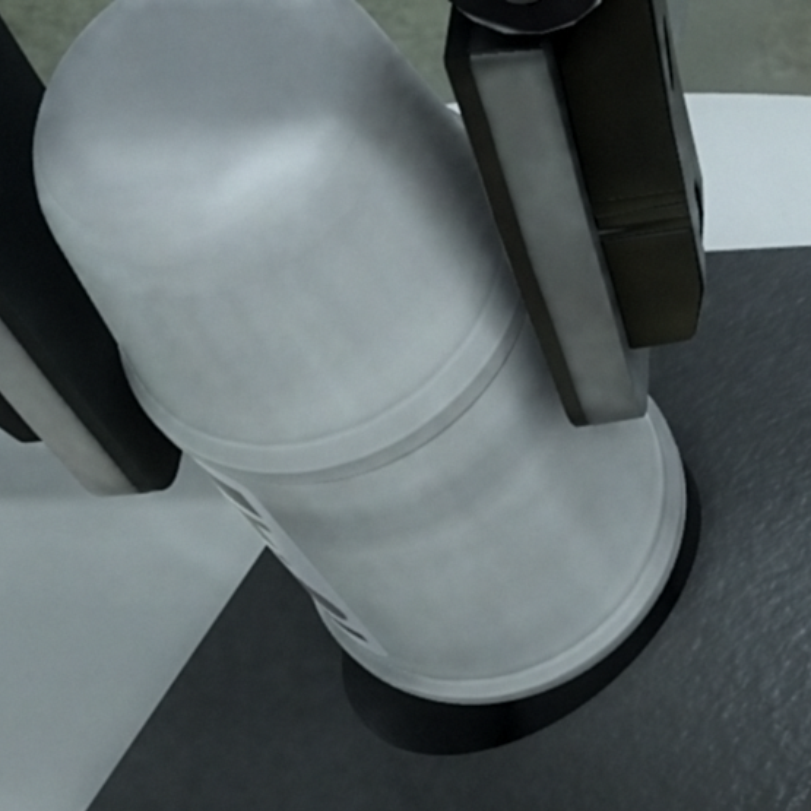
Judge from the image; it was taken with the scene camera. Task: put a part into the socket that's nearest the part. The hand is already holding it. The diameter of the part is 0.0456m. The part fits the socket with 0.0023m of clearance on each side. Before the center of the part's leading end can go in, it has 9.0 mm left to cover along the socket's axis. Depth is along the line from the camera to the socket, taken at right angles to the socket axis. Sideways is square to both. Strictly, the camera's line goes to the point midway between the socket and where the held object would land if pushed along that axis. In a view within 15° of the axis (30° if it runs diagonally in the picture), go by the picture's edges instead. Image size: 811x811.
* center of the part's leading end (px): (493, 519)
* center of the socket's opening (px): (512, 580)
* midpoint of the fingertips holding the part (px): (379, 389)
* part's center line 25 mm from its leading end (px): (419, 412)
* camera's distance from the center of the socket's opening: 17.8 cm
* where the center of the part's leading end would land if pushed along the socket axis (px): (532, 568)
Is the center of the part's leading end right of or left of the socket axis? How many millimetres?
right, 2.8 mm
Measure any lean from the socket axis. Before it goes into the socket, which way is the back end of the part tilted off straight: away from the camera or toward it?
The back end is tilted 24° toward the camera.
